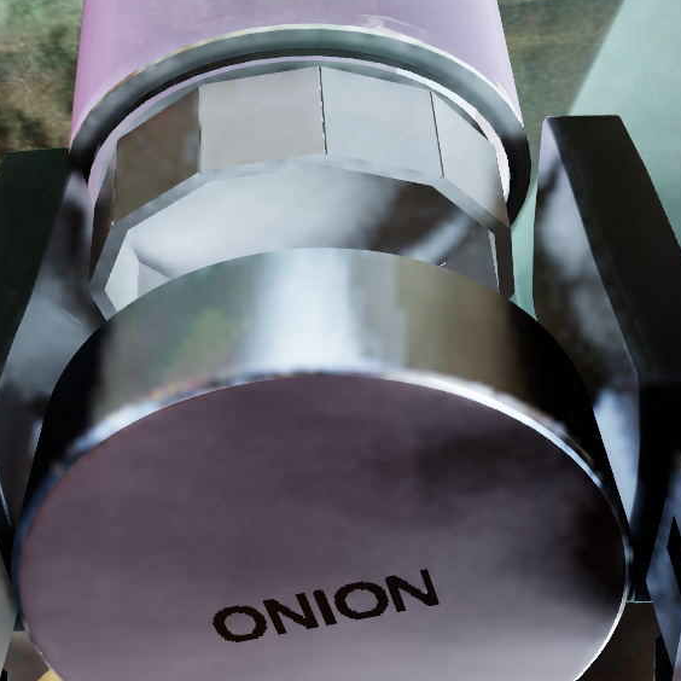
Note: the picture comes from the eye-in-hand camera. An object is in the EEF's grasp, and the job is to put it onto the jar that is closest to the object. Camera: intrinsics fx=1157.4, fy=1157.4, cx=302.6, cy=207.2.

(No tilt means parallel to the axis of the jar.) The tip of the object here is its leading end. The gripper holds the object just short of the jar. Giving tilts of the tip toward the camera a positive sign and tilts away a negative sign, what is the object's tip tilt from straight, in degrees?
-19°

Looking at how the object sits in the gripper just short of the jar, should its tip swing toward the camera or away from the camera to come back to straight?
Its tip should swing 19° toward the camera.

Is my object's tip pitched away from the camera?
Yes.
